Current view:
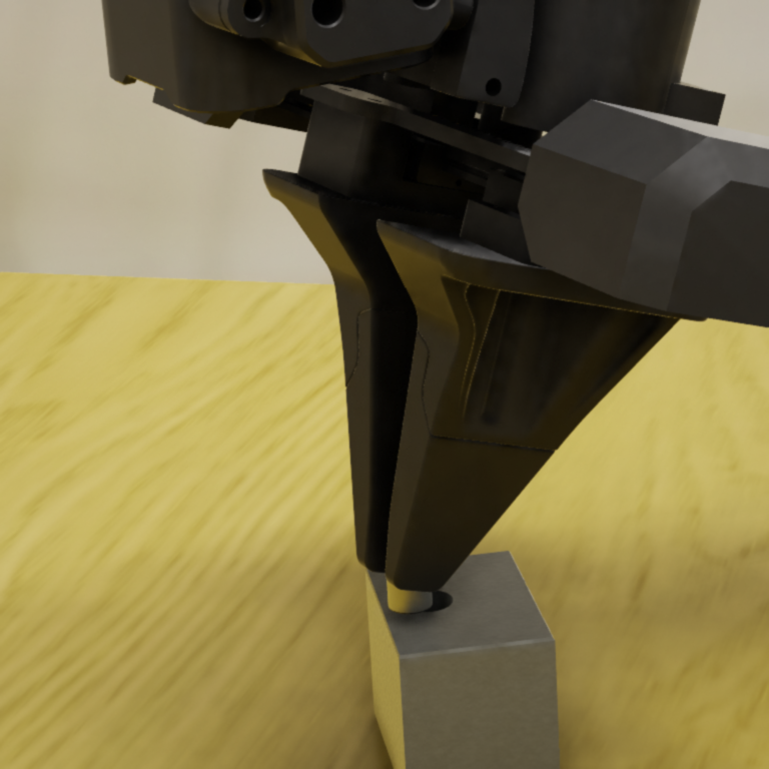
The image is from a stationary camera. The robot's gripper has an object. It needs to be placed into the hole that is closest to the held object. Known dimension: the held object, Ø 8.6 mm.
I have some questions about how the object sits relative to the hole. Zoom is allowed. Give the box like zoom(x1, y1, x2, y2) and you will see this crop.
zoom(330, 530, 480, 680)
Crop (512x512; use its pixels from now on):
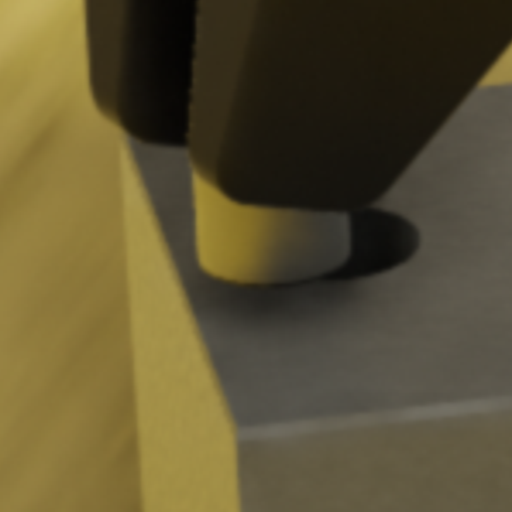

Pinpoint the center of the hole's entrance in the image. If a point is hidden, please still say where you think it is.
(331, 242)

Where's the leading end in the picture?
(274, 259)

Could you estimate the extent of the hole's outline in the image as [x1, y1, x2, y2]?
[242, 205, 421, 280]

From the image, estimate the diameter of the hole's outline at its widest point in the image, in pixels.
179 px

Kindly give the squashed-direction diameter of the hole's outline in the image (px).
75 px

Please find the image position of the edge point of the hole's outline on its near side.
(334, 280)

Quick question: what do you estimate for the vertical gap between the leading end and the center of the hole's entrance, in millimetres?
1.1 mm

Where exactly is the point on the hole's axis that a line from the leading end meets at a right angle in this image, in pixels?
(330, 225)

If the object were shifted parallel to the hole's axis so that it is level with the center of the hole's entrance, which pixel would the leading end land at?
(275, 276)

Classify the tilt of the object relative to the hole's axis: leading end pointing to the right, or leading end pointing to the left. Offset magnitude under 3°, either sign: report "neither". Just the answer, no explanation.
neither

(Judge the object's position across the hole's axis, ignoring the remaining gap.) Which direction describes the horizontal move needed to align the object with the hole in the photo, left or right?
Right

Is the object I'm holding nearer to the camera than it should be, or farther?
It's nearer than it should be.

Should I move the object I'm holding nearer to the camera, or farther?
I should move it farther.

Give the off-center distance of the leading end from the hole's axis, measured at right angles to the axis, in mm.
5.3 mm
